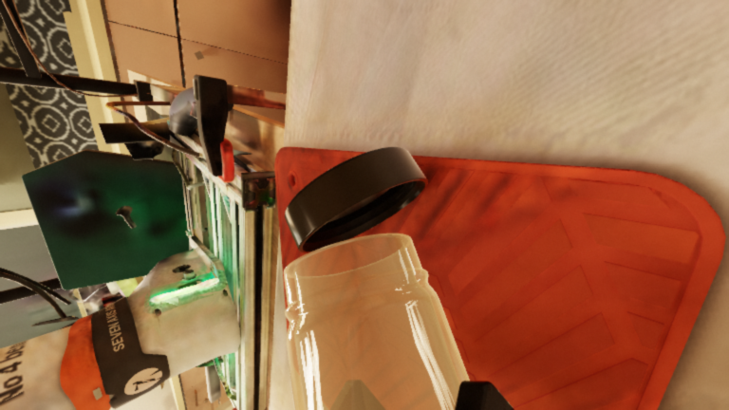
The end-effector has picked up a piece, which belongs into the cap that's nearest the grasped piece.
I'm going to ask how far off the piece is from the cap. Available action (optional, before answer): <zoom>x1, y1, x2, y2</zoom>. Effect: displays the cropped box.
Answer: <zoom>180, 40, 550, 410</zoom>
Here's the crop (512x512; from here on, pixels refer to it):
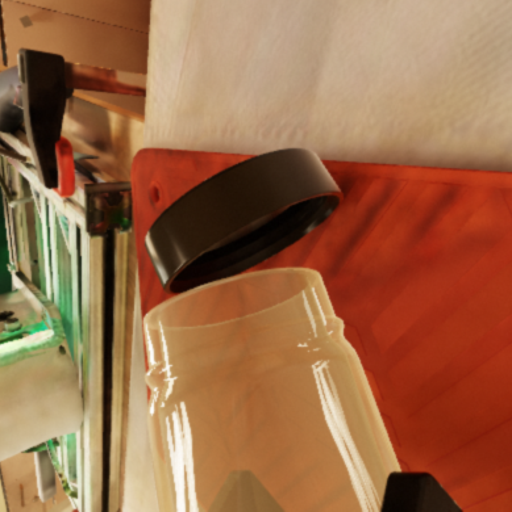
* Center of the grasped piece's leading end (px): (235, 303)
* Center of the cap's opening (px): (257, 248)
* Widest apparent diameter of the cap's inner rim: 193 px
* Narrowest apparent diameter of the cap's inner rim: 38 px
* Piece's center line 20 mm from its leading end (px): (256, 387)
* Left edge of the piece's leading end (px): (150, 328)
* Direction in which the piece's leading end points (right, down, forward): [-0.26, -0.87, 0.41]
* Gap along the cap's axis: 9.3 mm
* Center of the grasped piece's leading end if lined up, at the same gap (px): (275, 280)
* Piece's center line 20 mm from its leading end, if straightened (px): (273, 378)
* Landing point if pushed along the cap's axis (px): (219, 270)

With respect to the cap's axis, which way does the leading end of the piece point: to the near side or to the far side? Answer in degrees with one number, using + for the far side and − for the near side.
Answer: 9.6

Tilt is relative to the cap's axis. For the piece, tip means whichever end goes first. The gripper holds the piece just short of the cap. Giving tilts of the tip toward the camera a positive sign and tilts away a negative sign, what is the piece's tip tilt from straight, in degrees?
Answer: -9.6°

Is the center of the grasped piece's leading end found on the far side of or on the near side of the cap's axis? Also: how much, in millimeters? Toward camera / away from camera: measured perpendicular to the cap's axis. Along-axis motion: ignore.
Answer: Far side, 3.0 mm

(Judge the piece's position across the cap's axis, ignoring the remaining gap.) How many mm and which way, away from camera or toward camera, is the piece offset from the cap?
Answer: 3.0 mm away from the camera.

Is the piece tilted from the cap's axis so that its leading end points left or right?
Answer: Right
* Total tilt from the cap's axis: 15.4°
